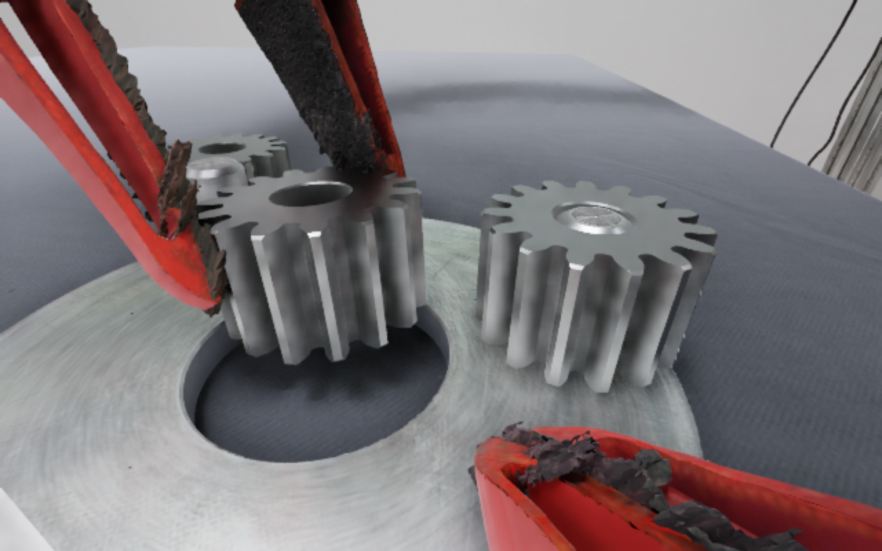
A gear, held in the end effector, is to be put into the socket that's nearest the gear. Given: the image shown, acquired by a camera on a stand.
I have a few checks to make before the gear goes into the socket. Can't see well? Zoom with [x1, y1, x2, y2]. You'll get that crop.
[50, 71, 530, 551]
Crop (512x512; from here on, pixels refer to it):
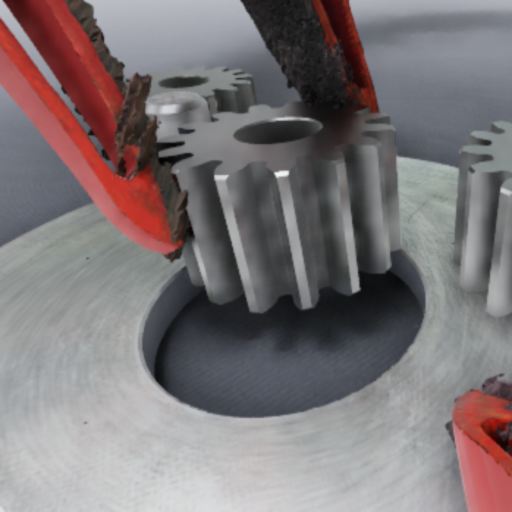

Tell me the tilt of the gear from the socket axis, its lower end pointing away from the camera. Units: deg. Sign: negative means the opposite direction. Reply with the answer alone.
-3

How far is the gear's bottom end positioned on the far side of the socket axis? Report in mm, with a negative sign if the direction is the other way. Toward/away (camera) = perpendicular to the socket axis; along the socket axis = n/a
11.7

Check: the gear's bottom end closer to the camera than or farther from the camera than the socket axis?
Farther

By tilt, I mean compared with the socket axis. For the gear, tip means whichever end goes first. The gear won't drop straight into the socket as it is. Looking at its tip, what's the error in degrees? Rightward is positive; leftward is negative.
+2°

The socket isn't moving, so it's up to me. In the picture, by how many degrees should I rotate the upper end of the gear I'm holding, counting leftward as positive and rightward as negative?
-2°

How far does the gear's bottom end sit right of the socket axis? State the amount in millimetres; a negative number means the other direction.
3.0

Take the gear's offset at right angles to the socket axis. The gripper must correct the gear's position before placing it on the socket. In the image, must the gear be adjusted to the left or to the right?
To the left

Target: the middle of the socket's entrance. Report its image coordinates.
(291, 296)

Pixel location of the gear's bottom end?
(300, 247)

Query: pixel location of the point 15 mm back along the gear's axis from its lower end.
(288, 181)

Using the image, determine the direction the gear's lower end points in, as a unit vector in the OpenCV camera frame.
[0.04, 0.88, 0.48]

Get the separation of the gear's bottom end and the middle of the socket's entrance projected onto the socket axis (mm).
2.8

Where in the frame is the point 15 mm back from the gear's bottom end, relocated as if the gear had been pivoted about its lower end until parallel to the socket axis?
(291, 183)

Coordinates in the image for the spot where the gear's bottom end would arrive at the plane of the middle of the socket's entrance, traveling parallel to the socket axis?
(301, 258)
